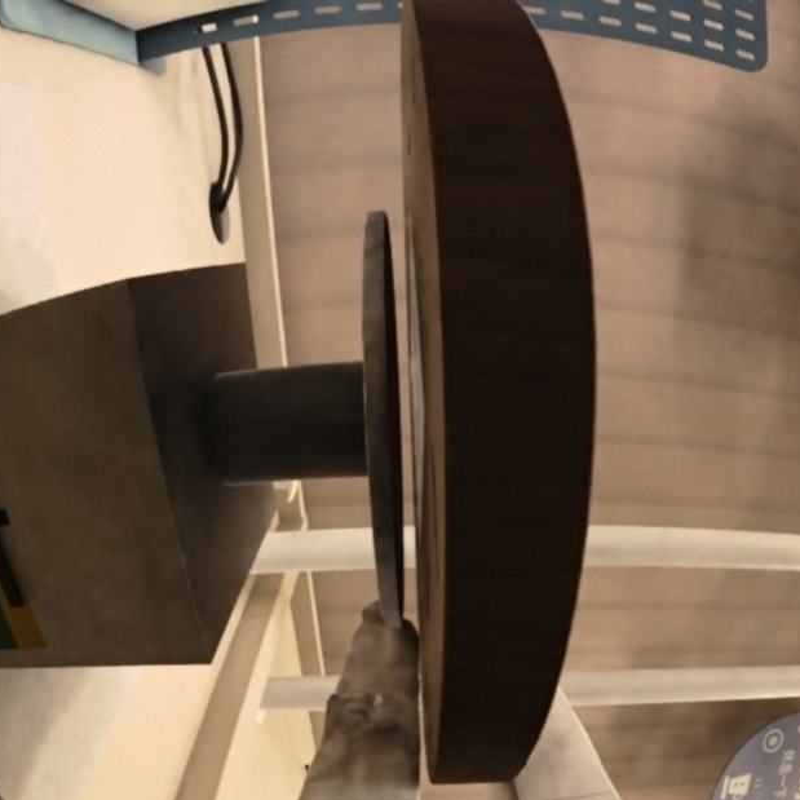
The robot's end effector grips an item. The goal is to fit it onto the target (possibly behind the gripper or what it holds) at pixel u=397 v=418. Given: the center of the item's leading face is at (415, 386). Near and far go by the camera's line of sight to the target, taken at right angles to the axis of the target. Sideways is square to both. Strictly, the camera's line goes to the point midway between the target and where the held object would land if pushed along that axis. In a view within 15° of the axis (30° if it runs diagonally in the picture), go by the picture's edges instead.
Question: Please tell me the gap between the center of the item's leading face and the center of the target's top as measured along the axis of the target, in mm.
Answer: 3.6 mm
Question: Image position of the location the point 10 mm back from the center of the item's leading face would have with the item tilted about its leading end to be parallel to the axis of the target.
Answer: (472, 385)
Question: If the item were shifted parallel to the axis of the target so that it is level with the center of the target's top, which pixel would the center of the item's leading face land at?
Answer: (395, 386)
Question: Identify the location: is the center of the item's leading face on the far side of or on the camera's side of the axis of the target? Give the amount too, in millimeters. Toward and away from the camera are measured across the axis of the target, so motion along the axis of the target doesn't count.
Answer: Unclear from this view: somewhere between 18.0 mm to the camera's side and 10.0 mm to the far side. A closer look or another angle would help.
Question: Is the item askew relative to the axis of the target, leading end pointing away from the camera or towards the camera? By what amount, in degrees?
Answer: towards, 1.1°
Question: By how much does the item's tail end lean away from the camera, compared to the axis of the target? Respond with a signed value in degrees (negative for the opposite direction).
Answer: 1.1
